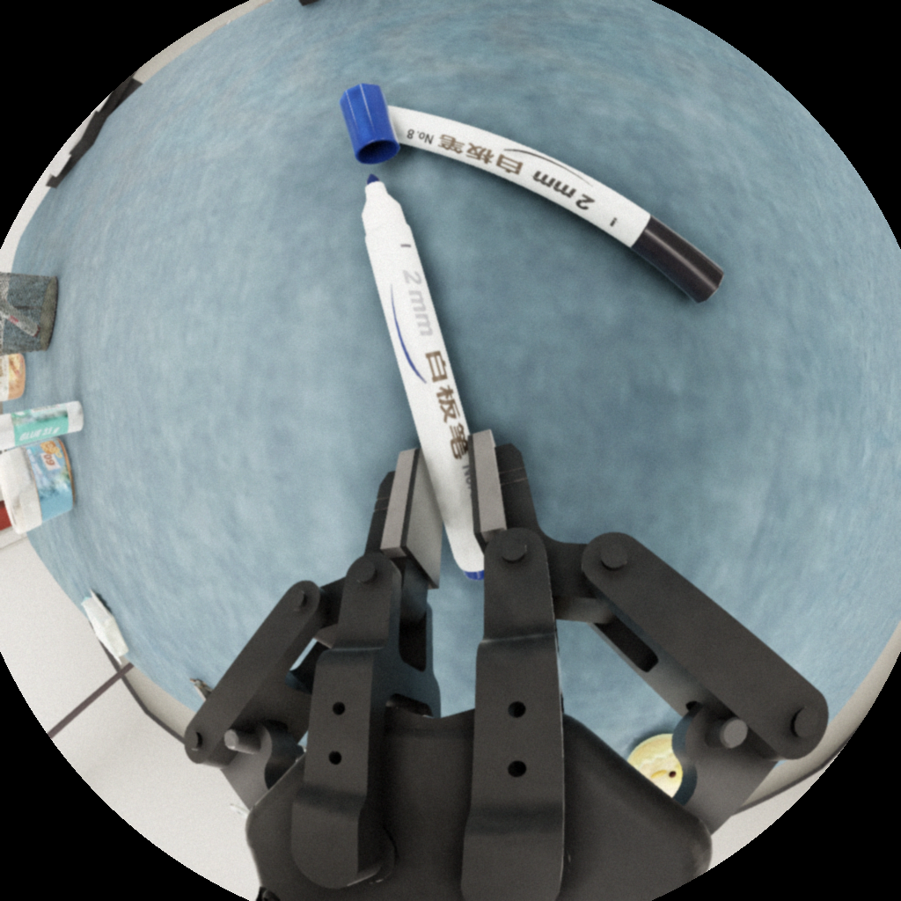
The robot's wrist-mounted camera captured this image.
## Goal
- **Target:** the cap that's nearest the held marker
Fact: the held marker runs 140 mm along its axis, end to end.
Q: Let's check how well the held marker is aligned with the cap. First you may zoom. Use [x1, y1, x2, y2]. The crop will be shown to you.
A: [290, 120, 420, 250]
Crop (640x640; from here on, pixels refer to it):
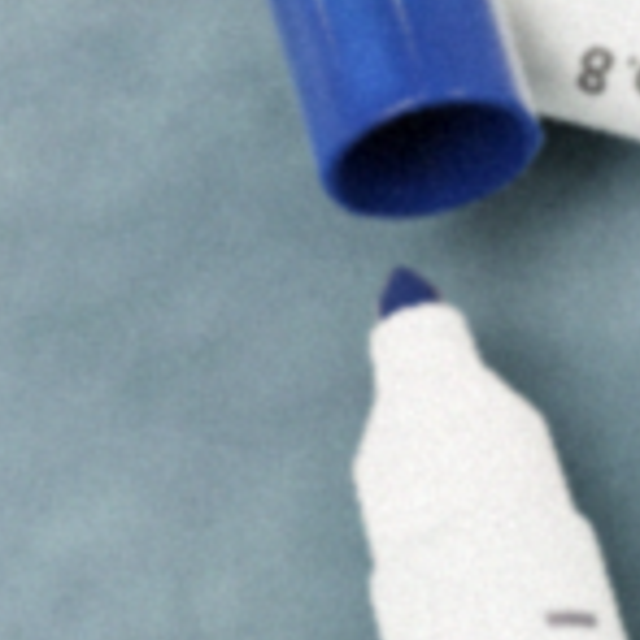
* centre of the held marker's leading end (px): (400, 272)
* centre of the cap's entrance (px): (432, 160)
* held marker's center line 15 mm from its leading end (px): (444, 429)
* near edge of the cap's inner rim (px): (419, 108)
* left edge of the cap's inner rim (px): (336, 187)
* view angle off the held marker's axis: 51°
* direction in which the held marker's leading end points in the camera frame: [-0.27, -0.95, -0.16]
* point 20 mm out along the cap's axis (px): (497, 383)
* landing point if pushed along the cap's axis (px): (385, 218)
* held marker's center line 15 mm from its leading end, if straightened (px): (447, 440)
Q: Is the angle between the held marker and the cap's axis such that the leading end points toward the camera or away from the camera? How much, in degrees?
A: 6° away
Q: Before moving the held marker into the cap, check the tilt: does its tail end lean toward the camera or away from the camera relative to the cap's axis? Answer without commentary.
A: toward
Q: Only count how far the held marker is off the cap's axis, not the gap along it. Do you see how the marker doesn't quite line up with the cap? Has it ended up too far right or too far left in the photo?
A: It's ended up too far left.
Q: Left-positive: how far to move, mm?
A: -4.1 mm
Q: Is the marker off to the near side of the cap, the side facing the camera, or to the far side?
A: far
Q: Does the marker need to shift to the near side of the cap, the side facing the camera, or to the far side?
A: near
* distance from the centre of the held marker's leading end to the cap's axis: 7.1 mm
